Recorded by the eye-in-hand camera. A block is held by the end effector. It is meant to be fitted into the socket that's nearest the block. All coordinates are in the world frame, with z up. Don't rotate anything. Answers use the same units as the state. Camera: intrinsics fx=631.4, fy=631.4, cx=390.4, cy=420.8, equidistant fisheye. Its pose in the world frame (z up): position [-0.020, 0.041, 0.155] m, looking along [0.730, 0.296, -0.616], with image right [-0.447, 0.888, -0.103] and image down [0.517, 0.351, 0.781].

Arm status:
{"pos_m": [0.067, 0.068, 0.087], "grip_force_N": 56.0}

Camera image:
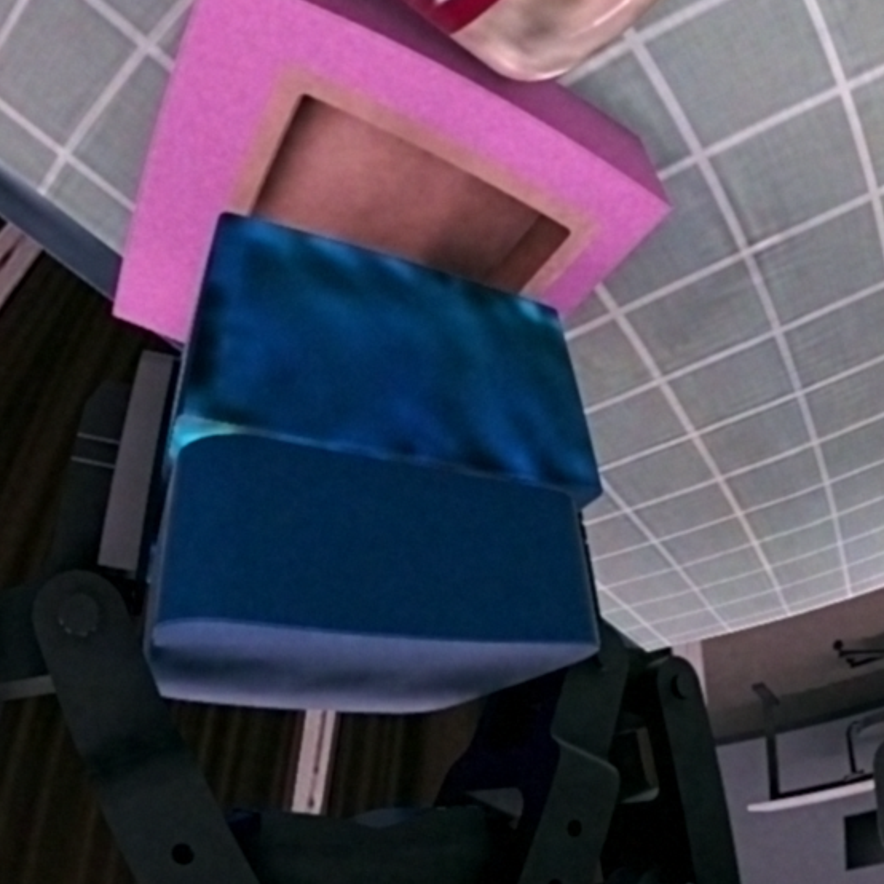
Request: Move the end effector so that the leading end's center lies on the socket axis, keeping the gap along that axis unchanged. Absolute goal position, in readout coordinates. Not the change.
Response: [0.066, 0.071, 0.087]
